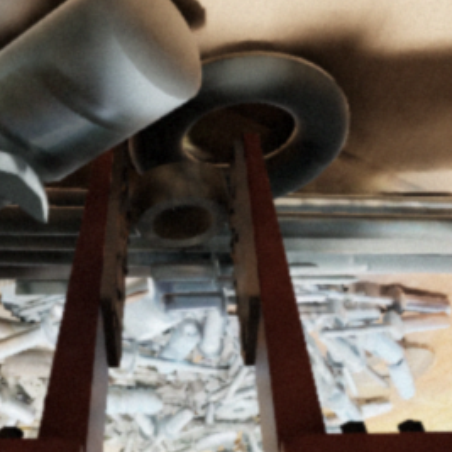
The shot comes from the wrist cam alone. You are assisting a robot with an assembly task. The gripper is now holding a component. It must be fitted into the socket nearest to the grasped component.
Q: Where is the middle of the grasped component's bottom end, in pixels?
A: [178, 191]
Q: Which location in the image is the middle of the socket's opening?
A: [243, 151]
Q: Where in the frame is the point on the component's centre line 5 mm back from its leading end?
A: [180, 210]
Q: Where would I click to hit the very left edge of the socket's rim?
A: [171, 164]
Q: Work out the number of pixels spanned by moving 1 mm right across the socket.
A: 4.4
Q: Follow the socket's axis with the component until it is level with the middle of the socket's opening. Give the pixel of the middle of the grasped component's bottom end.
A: [176, 179]
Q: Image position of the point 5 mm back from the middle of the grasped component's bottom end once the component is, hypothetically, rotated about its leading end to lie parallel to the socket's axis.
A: [180, 210]
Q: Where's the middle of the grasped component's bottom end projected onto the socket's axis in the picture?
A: [246, 163]
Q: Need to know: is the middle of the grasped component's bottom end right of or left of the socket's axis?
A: left
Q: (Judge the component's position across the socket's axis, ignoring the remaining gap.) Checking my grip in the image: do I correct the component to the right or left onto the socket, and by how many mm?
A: Right, 16 mm
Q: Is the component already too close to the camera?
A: No
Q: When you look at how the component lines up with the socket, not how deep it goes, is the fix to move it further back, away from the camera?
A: No
